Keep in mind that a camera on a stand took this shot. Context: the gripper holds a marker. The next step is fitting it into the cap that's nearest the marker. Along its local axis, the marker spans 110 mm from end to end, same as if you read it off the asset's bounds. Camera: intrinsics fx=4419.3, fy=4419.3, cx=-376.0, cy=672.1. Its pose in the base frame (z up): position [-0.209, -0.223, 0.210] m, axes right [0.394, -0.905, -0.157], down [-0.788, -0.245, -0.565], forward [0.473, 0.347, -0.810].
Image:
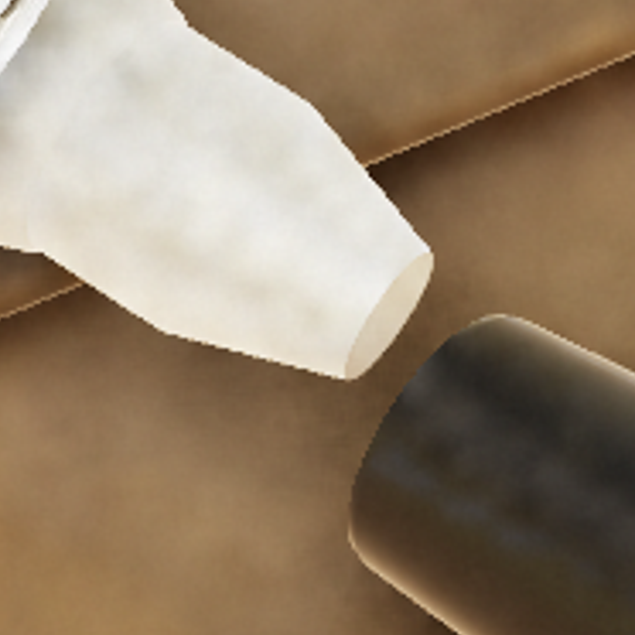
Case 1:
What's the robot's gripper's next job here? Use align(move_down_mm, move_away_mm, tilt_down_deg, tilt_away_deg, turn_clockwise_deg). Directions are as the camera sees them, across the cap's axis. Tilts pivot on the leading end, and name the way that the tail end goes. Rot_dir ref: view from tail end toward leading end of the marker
align(4.2, 2.9, 2, 11, 0)

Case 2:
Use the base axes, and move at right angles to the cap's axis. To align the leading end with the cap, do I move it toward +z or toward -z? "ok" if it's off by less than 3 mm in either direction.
-z

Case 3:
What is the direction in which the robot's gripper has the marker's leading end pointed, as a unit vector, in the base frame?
[-0.28, -0.94, -0.18]

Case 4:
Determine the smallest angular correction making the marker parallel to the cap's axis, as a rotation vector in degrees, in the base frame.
[-9, 4, -4]
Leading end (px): (388, 316)
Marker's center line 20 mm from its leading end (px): (86, 122)
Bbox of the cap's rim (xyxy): [352, 319, 526, 558]
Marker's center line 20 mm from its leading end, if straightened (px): (103, 145)
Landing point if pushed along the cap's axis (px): (464, 361)
